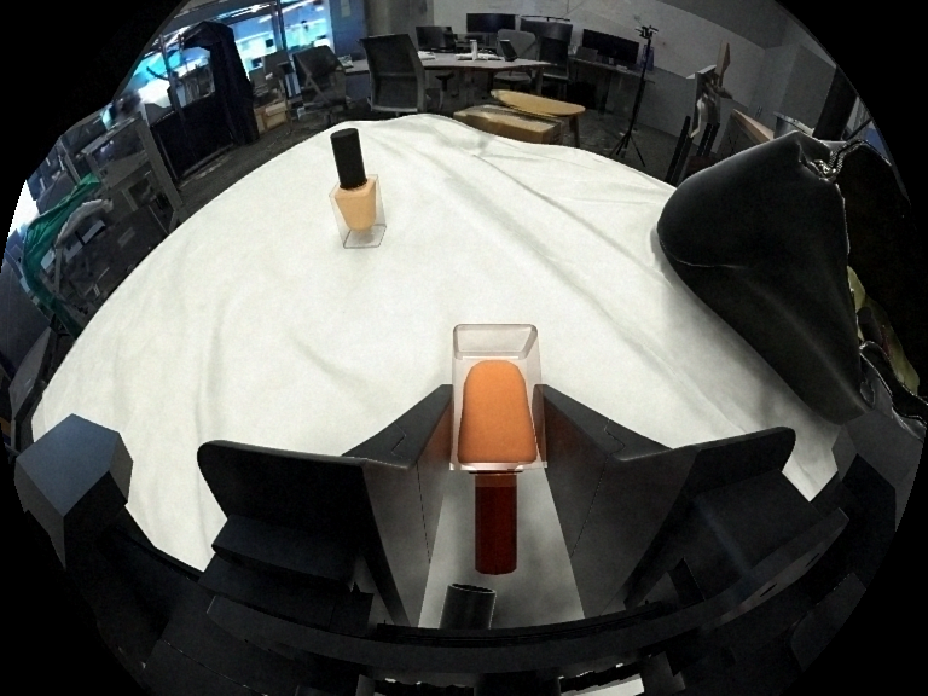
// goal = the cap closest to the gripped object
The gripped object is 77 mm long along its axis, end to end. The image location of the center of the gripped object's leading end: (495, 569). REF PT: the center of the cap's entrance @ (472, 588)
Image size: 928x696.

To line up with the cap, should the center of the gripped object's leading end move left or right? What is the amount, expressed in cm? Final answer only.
left, 0.64 cm
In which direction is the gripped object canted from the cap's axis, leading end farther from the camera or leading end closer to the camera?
farther
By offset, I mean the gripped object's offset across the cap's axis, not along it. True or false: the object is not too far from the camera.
True
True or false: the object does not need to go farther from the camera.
False
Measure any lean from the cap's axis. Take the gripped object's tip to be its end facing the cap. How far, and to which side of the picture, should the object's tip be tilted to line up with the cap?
9° to the left
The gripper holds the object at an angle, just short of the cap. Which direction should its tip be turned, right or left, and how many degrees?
Left, 9 degrees
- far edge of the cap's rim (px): (473, 586)
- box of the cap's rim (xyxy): [451, 584, 493, 592]
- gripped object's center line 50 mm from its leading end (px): (494, 415)
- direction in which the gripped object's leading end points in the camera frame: [0.00, 0.93, -0.37]
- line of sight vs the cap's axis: 83 deg
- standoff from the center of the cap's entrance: 0.88 cm
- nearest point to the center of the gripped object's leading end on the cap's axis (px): (476, 564)
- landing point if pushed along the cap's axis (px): (491, 594)
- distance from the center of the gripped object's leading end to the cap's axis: 1.22 cm
